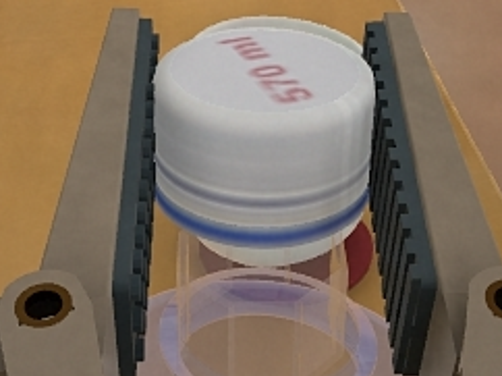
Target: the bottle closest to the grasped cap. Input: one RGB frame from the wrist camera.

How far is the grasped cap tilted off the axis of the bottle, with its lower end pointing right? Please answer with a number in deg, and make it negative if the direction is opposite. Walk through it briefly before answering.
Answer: Lower end at (261, 187)
20 mm back along its center line: (265, 73)
If it were straight, that would be at (263, 75)
The difference has a component of 1.7 px right
At about 6.73 px/mm, that's 1.7 / 6.73 = 0.3 mm
Its top leans asin(0.3 / 20) = 1° that way, so its lower end points left
=> -1
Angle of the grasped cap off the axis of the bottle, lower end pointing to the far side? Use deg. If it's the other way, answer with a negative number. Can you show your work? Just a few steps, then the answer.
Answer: If it were straight, the grasped cap would be seen about 55° from end-on
It's seen about 58° from end-on
Its top leans 58 - 55 = 3° to the far side, so its lower end points to the near side
=> -3
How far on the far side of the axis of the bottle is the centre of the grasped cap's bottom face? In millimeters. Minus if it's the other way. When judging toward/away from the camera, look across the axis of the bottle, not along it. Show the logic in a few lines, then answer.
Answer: Lower end at (261, 187), bottle at (260, 251)
Gap along the axis ≈ 8.8 mm
Pushed straight on, it lands at (261, 232)
Its miss has a component of 19.2 px to the far side
Scale that way ≈ 3.88 px/mm
Offset = 19.2 / 3.88 = 4.9 mm
=> 4.9
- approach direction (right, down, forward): [-0.03, 0.87, 0.49]
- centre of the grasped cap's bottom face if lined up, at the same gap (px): (261, 205)
